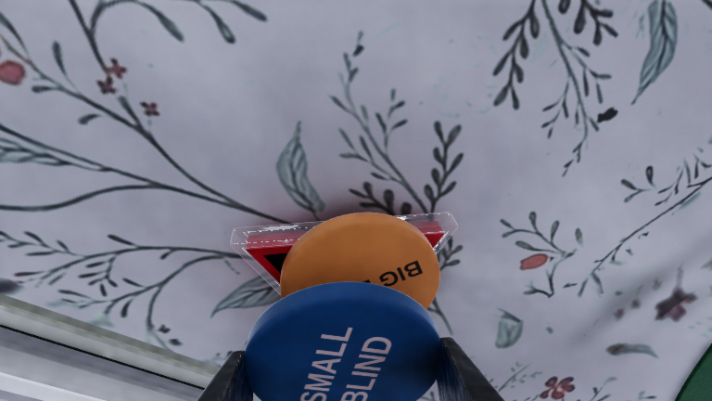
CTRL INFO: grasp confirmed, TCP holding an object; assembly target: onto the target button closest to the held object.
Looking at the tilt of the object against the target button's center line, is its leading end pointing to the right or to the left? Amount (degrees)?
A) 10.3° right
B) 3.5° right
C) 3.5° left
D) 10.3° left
B

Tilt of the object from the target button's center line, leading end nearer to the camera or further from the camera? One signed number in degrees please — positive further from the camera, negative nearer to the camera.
-0.2

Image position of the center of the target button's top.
[362, 289]

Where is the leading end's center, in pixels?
[344, 350]

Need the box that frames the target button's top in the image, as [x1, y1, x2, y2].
[279, 222, 441, 344]

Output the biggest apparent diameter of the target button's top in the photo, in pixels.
163 px

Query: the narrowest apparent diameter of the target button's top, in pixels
119 px

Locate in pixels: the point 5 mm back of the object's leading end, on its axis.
[344, 367]

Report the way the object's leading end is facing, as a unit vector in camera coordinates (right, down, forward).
[-0.06, -0.53, 0.84]

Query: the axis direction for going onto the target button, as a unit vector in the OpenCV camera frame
[-0.12, -0.52, 0.84]

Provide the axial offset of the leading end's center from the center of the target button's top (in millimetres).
21.1 mm

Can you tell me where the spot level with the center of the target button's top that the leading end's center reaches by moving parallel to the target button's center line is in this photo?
[337, 292]
